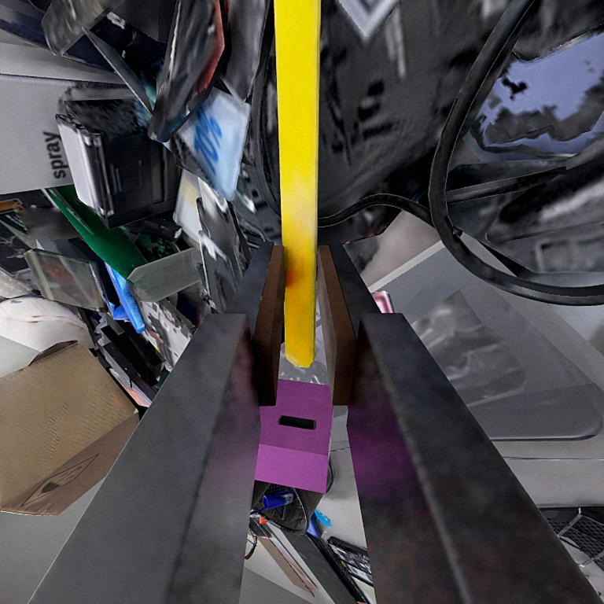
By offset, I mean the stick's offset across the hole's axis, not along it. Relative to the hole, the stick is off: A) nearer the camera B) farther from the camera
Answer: B

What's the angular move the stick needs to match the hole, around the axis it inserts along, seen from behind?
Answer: 15 degrees counterclockwise

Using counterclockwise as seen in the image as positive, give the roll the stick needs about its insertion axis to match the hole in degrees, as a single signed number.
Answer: 15

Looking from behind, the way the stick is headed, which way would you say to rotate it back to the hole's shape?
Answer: Counterclockwise.

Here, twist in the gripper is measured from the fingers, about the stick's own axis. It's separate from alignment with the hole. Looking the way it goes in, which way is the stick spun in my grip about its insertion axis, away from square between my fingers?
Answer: Clockwise

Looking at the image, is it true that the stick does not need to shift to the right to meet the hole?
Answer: Yes

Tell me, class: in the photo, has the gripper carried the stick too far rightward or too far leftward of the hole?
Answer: It has carried it too far rightward.

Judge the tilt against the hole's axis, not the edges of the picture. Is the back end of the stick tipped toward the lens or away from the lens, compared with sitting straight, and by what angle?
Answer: Away from the lens, 2°
